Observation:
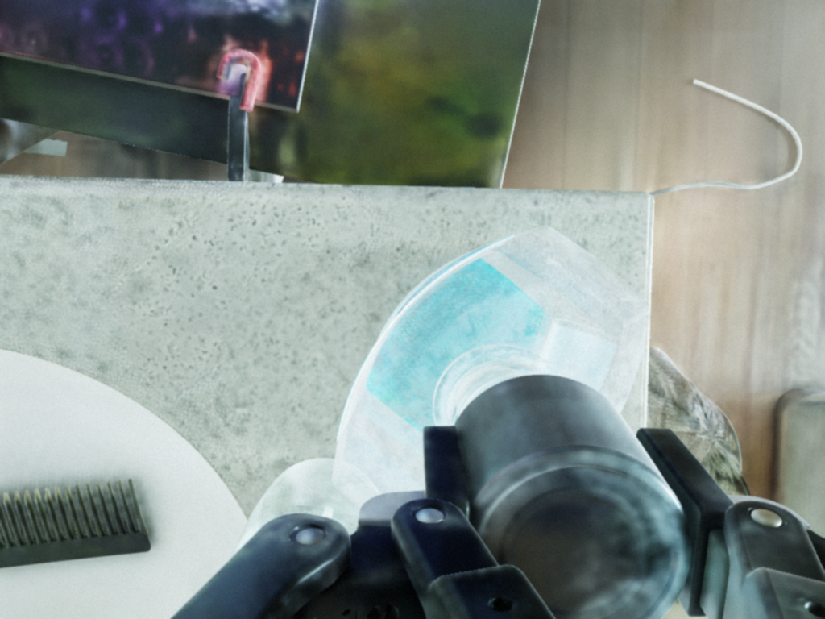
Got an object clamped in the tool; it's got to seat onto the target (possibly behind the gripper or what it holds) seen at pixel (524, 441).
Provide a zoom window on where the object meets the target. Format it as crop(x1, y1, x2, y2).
crop(360, 309, 670, 619)
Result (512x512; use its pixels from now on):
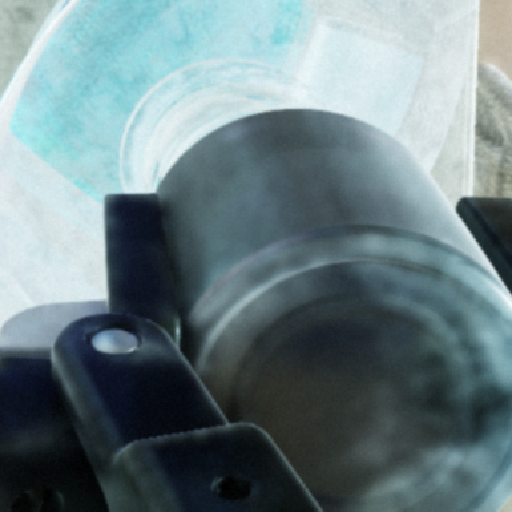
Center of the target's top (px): [271, 219]
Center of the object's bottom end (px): [295, 251]
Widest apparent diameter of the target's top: 225 px
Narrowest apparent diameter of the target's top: 218 px
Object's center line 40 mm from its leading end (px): [356, 401]
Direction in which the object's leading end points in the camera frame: [0.00, -0.21, 0.98]
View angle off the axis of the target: 15.9°
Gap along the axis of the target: 20.0 mm
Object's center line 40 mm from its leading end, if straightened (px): [364, 346]
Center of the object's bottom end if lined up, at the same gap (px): [294, 252]

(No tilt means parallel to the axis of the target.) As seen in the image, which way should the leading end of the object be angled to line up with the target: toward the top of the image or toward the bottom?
bottom

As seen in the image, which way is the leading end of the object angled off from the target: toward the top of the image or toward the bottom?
top

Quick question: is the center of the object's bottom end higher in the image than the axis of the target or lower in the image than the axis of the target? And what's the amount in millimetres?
Higher, 0.3 mm

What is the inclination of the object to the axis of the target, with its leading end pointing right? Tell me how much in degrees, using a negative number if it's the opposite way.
+0.9

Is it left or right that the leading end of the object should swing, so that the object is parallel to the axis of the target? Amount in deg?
Left, 0.9°
